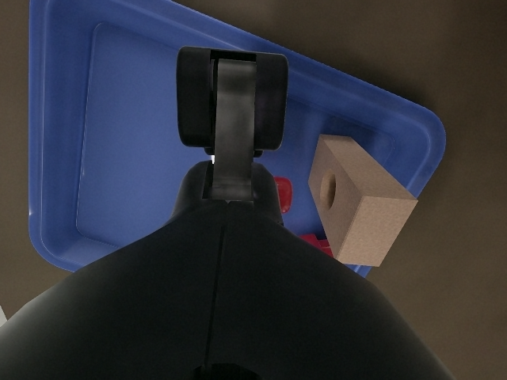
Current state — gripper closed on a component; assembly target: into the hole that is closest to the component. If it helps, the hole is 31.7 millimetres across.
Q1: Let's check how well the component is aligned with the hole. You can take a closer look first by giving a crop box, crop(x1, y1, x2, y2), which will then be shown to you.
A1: crop(250, 150, 370, 270)
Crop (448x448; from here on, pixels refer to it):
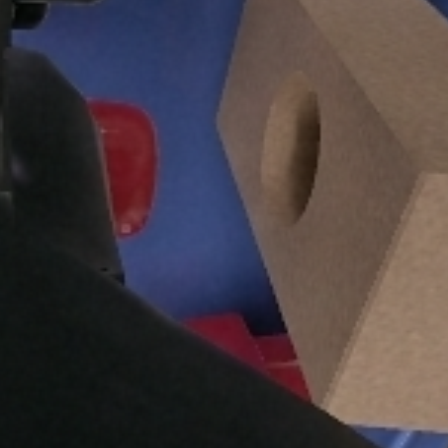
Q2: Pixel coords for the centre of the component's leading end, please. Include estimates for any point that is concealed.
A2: [148, 172]
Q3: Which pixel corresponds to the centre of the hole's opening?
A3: [288, 150]
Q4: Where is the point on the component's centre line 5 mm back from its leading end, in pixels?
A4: [122, 170]
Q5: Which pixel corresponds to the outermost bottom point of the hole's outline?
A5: [281, 229]
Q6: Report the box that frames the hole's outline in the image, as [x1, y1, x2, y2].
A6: [262, 72, 320, 229]
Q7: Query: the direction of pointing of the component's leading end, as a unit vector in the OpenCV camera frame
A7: [1.00, 0.07, 0.03]
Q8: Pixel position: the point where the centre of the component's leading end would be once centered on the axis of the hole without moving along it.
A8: [148, 138]
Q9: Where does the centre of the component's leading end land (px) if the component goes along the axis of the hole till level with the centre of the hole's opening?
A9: [292, 185]
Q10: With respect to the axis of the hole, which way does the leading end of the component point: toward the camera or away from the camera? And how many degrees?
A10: Away, 1°
